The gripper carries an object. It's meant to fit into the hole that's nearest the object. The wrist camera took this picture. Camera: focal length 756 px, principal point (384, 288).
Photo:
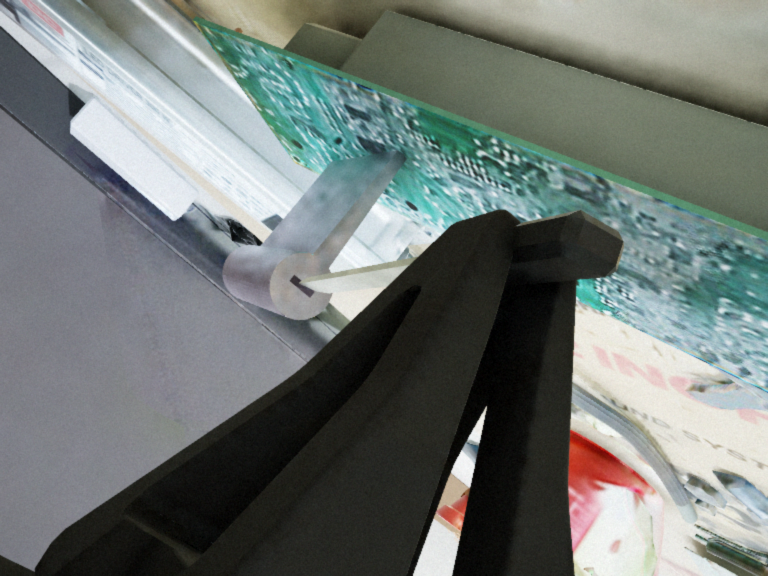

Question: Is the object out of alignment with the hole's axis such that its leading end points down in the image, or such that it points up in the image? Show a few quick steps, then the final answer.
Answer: Leading end at (308, 287)
50 mm back along its center line: (388, 274)
If it were straight, that would be at (395, 309)
The difference has a component of 31.4 px up in the image
At about 5.13 px/mm, that's 31.4 / 5.13 = 6.1 mm
Its back end leans asin(6.1 / 50) = 7° that way, so its leading end points down in the image
So: Down
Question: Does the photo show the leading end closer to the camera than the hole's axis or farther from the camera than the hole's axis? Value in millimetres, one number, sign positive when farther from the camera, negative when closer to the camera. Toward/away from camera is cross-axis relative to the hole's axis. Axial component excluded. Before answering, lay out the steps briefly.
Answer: Leading end at (308, 287), hole at (302, 286)
Gap along the axis ≈ 3.2 mm
Pushed straight in, it lands at (303, 285)
Its miss has a component of 1.6 px farther from the camera
Scale that way ≈ 3.65 px/mm
Offset = 1.6 / 3.65 = 0.4 mm
So: 0.4
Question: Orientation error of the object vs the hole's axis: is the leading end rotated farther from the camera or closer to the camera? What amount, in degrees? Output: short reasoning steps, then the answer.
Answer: If it were straight, the object would be seen about 21° from end-on
It's seen about 18° from end-on
Its back end leans 21 - 18 = 3° closer to the camera, so its leading end points farther from the camera
So: Farther, 3 degrees
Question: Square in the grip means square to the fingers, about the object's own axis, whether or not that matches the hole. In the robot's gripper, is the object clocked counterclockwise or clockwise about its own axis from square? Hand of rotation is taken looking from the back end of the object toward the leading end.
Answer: Counterclockwise
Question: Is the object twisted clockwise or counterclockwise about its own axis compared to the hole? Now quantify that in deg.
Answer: Counterclockwise, 14 degrees
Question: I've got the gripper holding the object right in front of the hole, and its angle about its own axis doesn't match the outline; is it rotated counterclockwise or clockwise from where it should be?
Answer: It's rotated 14° counterclockwise from where it should be.
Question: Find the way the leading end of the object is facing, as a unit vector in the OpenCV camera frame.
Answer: [-0.40, 0.05, 0.91]
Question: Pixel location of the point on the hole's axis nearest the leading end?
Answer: (306, 287)
